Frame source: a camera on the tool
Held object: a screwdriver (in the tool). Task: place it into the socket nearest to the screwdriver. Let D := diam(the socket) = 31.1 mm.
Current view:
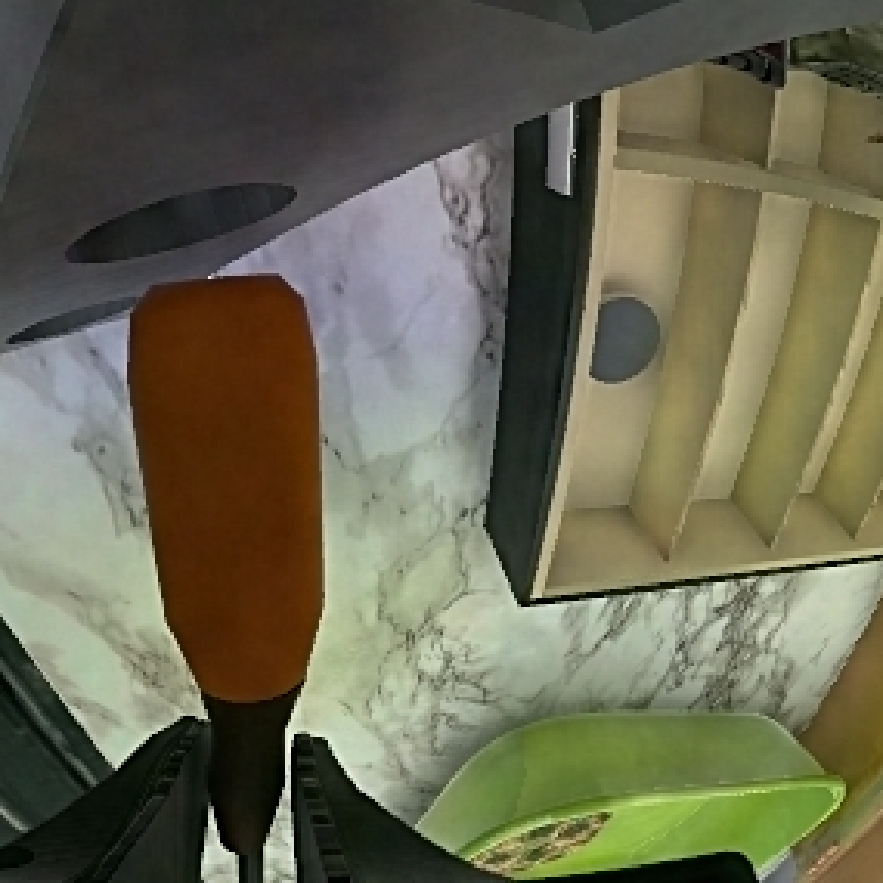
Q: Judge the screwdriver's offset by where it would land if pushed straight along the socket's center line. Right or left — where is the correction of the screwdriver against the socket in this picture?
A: Left
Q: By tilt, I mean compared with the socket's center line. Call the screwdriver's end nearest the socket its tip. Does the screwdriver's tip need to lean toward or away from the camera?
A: It needs to lean away from the camera.
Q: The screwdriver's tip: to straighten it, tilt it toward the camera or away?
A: Away, by 8°.
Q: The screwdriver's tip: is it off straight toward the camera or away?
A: Toward, by 8°.
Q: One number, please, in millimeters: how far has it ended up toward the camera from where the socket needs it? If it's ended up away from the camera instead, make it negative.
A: -8.3 mm
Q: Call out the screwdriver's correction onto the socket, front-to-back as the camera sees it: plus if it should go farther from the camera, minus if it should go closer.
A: -8.3 mm
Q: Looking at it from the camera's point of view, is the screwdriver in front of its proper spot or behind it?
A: behind
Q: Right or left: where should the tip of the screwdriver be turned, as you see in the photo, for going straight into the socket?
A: left
